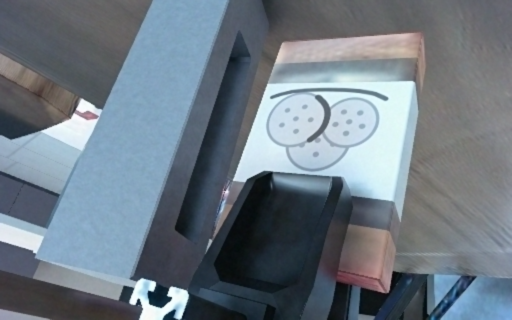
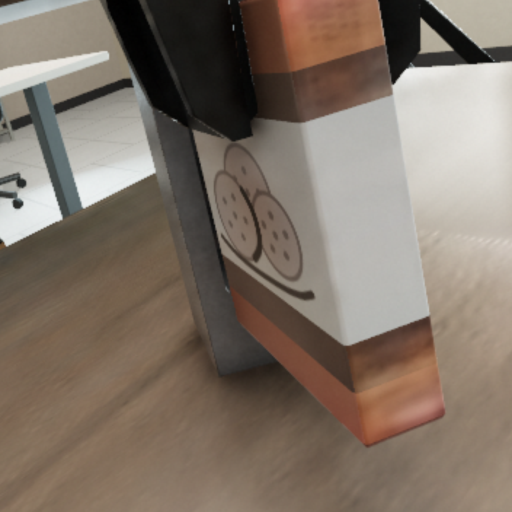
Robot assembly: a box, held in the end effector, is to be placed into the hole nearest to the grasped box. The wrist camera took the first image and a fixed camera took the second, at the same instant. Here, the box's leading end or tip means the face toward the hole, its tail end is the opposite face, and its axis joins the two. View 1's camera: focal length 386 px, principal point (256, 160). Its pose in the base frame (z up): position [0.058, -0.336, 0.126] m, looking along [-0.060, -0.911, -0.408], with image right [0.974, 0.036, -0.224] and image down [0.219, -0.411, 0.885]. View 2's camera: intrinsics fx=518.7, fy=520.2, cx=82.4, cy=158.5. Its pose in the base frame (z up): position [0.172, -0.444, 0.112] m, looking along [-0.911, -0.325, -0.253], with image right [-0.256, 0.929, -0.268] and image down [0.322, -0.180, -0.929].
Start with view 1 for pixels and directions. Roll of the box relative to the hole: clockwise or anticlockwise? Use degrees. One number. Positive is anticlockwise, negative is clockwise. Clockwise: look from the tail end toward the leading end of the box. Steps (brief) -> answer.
Across its leading end, its midline runs from (222, 249) to (289, 54)
Matched to the hole, that would run from (223, 250) to (289, 53)
So it's rolled about 1° clockwise
Answer: -1
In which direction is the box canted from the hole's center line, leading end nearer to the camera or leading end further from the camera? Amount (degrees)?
9 degrees further
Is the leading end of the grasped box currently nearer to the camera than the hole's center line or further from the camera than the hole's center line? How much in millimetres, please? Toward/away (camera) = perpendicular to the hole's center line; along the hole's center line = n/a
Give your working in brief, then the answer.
View 1: leading end at (259, 141), hole at (219, 129)
View 2: leading end at (234, 174), hole at (228, 162)
Let g be the gap along the axis, d the offset away from view 1's camera, and s the offset downward in view 1
s ≈ 2.9 mm
In view 1 it looks 13.7 mm out along the axis: 0.9 g + 0.43 d - 0.01 s = 13.7
In view 2 it looks 1.3 mm across the axis (down is positive): 0.99 d - 0.11 s = 1.3
Solving: g = 14.5 mm, d = 1.6 mm
Answer: 1.6 mm further
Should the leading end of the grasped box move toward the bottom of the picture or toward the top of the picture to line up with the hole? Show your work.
Leading end at (259, 141), hole at (219, 129)
Gap along the axis ≈ 14.4 mm
Pushed straight in, it lands at (220, 138)
Its miss has a component of 8.5 px toward the bottom of the picture
Scale that way ≈ 2.91 px/mm
Offset = 8.5 / 2.91 = 2.9 mm
Answer: Up
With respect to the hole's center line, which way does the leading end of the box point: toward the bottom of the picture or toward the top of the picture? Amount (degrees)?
0 degrees
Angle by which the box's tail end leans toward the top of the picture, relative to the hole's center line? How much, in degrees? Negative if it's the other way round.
0
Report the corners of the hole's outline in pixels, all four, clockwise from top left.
(239, 27), (251, 58), (197, 245), (173, 229)
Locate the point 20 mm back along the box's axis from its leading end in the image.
(316, 144)
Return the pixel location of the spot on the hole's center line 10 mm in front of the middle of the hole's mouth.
(246, 131)
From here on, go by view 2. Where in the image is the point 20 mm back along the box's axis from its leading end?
(278, 191)
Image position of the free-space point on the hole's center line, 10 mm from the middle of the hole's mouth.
(240, 173)
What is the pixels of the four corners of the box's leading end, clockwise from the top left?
(166, 26), (230, 8), (294, 305), (237, 325)
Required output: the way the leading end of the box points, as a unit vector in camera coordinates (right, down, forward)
[-0.16, -0.14, 0.98]
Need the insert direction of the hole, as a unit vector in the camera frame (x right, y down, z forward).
[-0.04, -0.25, 0.97]
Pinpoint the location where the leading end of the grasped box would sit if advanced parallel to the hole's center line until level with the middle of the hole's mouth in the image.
(216, 159)
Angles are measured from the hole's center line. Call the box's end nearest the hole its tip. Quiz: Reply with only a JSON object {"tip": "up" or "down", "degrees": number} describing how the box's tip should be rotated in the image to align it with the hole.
{"tip": "up", "degrees": 6}
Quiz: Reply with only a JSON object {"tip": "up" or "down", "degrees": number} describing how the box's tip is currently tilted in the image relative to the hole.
{"tip": "down", "degrees": 6}
